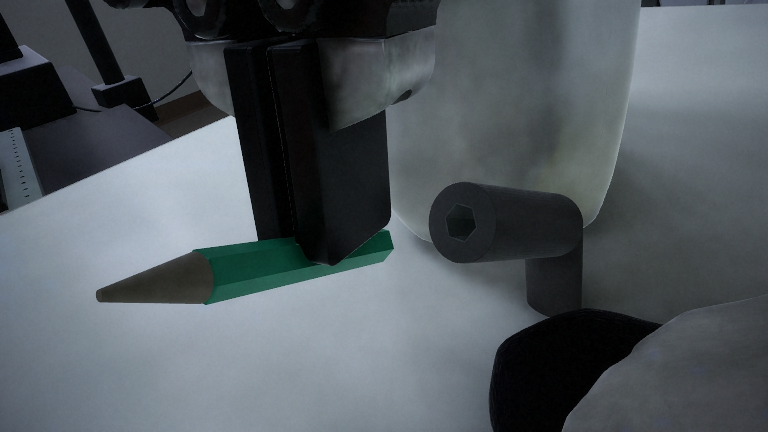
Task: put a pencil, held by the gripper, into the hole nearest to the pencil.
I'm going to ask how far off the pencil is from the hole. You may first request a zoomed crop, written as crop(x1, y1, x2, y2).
crop(300, 160, 480, 340)
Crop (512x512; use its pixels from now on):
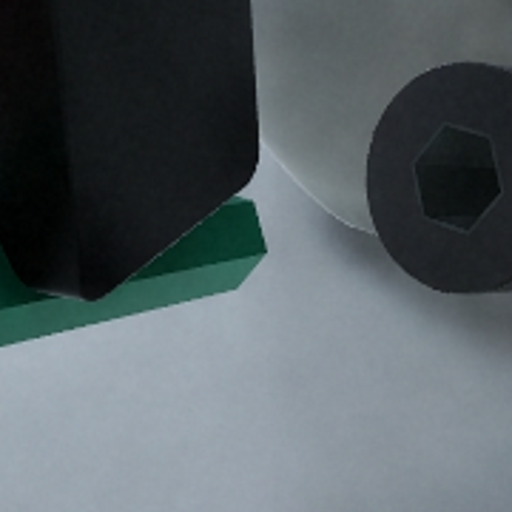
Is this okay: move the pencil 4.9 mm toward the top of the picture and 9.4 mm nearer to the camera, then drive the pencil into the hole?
No. Swing the pencil's back end 5.0 deg toward the top of the picture and 9.8 deg further from the camera, pivoting on its leading end. Then make that move, and push it straight in.
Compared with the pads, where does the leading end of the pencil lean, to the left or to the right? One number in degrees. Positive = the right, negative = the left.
2.7
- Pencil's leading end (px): (227, 237)
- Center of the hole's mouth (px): (456, 177)
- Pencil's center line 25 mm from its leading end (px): (12, 277)
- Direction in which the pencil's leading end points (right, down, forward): [0.55, -0.06, 0.83]
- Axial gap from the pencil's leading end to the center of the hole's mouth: 18.1 mm
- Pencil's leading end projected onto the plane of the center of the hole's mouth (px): (368, 234)
